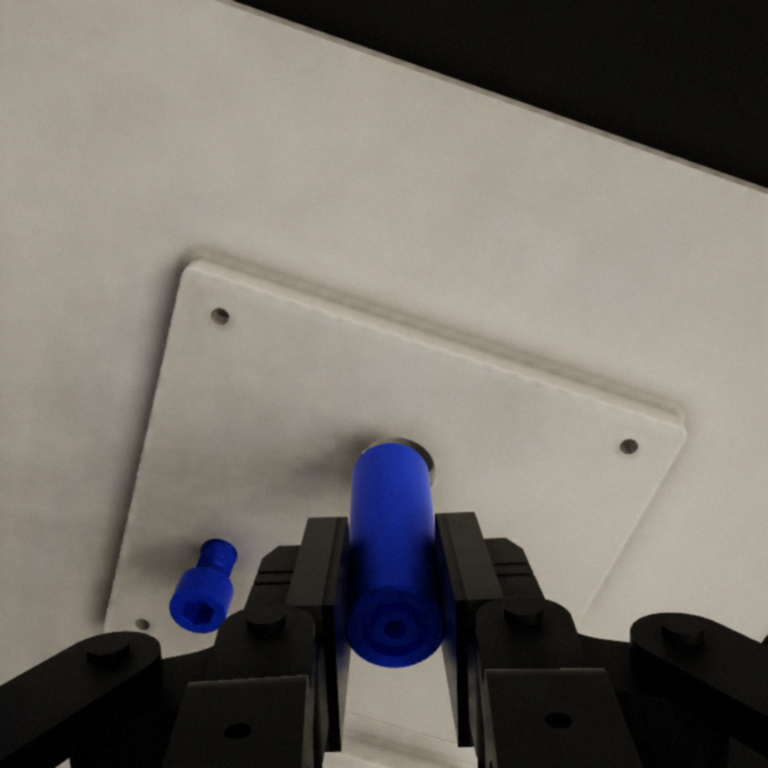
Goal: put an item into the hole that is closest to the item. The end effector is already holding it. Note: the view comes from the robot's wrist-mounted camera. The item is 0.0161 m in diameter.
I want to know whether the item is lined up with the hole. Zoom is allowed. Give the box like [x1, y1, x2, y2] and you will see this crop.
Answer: [120, 270, 590, 740]
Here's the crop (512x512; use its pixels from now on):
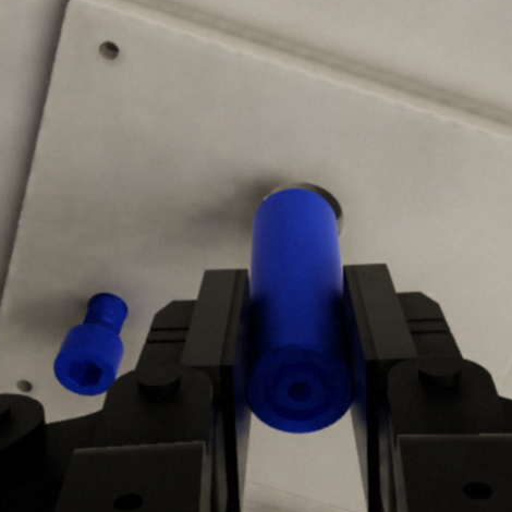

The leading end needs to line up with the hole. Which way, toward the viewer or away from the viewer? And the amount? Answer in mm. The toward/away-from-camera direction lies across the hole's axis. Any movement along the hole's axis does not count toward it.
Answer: away, 5.3 mm

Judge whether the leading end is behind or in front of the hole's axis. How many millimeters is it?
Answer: in front, 5.3 mm

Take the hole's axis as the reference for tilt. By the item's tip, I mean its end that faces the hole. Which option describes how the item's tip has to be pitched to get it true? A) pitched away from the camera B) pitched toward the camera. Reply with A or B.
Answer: B

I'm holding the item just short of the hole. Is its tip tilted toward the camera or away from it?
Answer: Away from the camera.

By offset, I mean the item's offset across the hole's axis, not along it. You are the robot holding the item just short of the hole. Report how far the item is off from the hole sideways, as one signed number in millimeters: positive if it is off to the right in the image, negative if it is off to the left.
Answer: -1.0 mm

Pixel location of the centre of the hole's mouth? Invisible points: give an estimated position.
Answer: (300, 219)

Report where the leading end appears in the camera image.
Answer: (294, 224)

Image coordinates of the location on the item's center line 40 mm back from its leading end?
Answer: (298, 352)

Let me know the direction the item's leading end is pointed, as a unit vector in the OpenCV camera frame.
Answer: [-0.01, -0.39, 0.92]

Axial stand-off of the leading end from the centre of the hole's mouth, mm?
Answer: 10.1 mm

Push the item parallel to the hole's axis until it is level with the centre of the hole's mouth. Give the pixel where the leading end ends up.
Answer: (298, 196)

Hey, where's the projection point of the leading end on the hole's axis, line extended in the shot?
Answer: (297, 248)

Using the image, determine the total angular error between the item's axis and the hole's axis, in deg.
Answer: 7°
